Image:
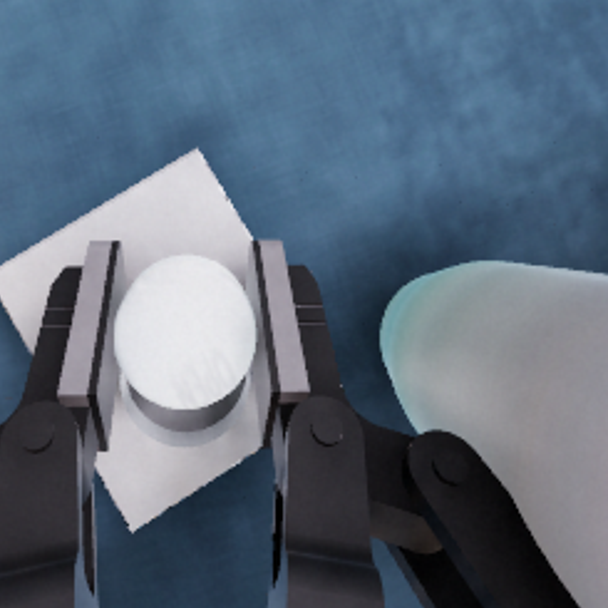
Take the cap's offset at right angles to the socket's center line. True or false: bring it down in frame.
True
